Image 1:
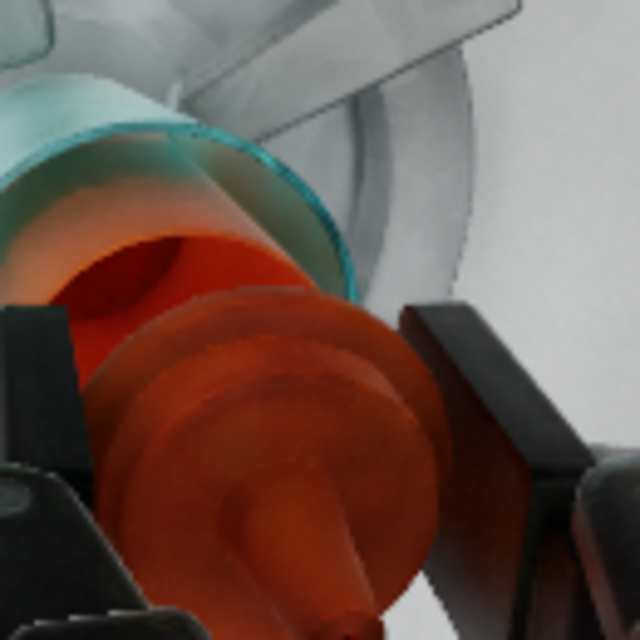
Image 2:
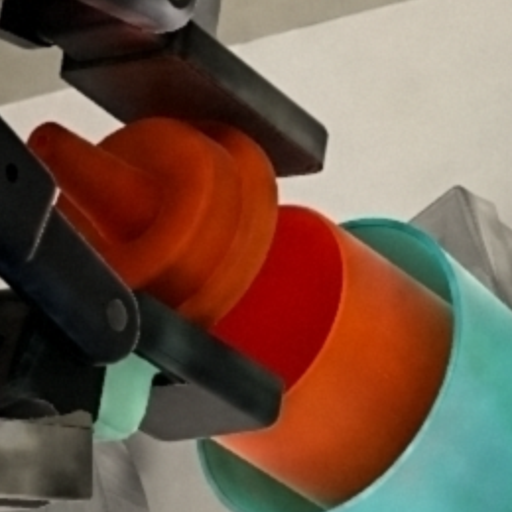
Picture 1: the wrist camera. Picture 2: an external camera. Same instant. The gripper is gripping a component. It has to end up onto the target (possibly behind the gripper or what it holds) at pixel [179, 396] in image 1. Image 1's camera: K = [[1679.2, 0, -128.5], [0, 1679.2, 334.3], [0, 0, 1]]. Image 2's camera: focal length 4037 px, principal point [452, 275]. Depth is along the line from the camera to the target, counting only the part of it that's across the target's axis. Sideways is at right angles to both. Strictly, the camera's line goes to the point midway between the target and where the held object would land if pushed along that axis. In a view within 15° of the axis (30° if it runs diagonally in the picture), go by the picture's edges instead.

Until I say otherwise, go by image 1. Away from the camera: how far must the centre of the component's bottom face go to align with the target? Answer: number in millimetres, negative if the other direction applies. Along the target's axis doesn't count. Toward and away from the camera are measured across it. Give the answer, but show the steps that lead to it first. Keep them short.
Image 1: leading end at [250, 465], target at [179, 396]
Image 2: leading end at [173, 241], target at [248, 314]
Let g be the gap along the axis, d the offset away from image 1's camera, and s the offset to the right in image 1
s ≈ 2.4 mm
In image 1 it looks 8.6 mm out along the axis: 0.38 g + 0.92 d - 0.02 s = 8.6
In image 2 it looks 14.1 mm out along the axis: 0.76 g - 0.31 d + 0.57 s = 14.1
Solving: g = 17.6 mm, d = 2.1 mm
=> -2.1
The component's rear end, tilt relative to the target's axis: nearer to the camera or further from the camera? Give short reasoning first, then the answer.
Leading end at [250, 465]
20 mm back along its center line: [311, 577]
If it were straight, that would be at [307, 559]
The difference has a component of 18.4 px further from the camera
At about 11.15 px/mm, that's 18.4 / 11.15 = 1.7 mm
Its rear end leans asin(1.7 / 20) = 5° that way, so its leading end points nearer to the camera
=> further
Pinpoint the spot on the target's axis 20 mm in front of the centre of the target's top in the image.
[221, 470]
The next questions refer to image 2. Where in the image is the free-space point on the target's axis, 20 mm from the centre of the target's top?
[155, 255]
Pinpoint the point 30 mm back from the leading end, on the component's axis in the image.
[42, 140]
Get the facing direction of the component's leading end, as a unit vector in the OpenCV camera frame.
[0.53, 0.44, 0.72]
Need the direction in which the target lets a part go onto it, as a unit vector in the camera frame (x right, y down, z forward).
[0.60, 0.41, 0.68]
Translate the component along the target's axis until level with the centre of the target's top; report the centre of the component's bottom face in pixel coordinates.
[254, 293]
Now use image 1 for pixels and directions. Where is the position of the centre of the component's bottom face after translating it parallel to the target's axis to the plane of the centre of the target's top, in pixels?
[210, 400]
